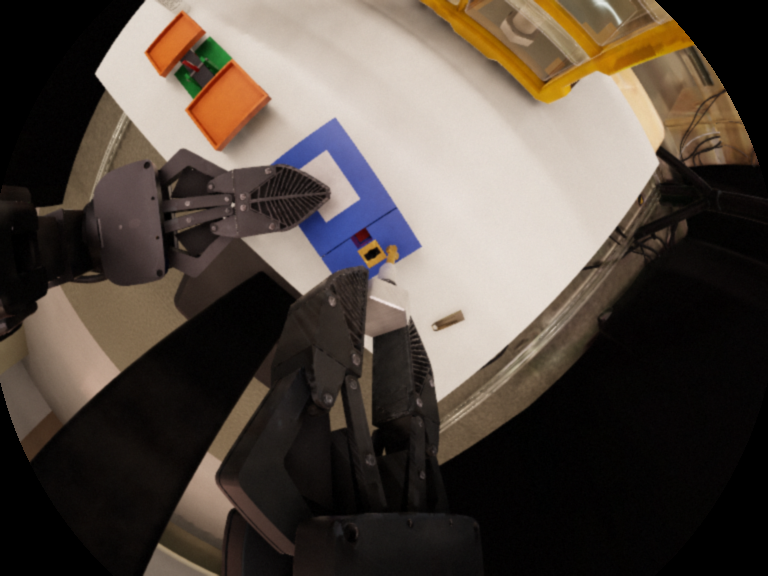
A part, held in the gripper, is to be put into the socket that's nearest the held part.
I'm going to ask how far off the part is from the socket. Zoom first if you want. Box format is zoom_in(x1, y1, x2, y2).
zoom_in(320, 200, 430, 310)
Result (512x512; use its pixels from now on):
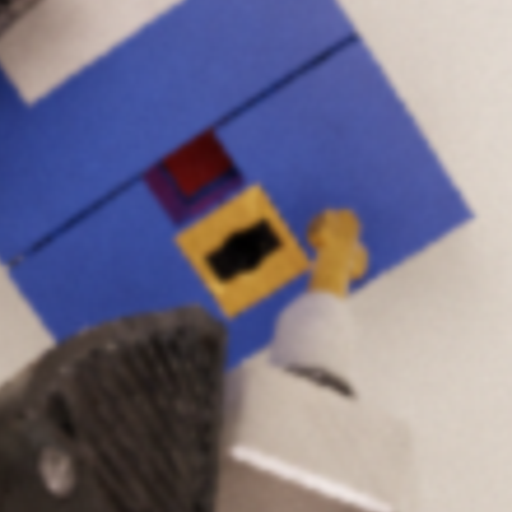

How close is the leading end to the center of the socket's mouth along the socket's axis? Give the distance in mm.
Hard to tell when looking along the axis: roughly 0 to 22 mm. A side view would help.
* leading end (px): x=345, y=215
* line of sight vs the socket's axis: 11°

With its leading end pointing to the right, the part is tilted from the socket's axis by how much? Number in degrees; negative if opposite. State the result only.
10

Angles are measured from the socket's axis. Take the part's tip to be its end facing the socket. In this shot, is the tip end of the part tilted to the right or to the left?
It's tilted to the right.

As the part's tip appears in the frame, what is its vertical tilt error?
Tip tilted up
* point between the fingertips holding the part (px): x=269, y=483
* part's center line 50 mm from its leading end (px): x=292, y=432
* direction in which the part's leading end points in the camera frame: [0.17, -0.70, 0.69]
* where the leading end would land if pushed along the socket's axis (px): x=341, y=202
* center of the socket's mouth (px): x=243, y=252

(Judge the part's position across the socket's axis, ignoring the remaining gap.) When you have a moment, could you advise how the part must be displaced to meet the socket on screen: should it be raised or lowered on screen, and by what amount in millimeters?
Lowered, 8.9 mm

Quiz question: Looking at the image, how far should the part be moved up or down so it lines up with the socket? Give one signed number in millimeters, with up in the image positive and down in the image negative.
-8.9 mm
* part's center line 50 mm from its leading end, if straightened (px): x=360, y=278
